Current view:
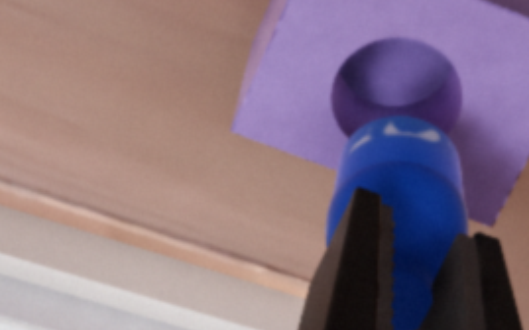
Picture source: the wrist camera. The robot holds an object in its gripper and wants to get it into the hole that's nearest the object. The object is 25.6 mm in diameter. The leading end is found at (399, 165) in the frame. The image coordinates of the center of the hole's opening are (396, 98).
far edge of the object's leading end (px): (401, 215)
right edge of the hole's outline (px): (462, 95)
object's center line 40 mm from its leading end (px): (394, 302)
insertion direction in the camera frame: [-0.06, -0.33, 0.94]
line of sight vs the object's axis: 34 deg
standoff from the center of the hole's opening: 17.6 mm
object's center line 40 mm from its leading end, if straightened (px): (404, 284)
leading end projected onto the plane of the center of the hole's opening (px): (398, 125)
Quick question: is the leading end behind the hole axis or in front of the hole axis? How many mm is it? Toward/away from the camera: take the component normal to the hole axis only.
behind, 6.2 mm
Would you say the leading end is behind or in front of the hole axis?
behind
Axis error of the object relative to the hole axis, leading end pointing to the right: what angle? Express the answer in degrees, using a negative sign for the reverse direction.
2
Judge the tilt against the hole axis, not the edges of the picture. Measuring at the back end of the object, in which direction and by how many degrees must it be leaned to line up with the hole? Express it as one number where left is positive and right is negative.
-2°
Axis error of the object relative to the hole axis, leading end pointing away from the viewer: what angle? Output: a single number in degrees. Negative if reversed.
-5
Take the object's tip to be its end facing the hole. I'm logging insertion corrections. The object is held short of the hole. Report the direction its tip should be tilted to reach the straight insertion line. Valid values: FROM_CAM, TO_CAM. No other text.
FROM_CAM
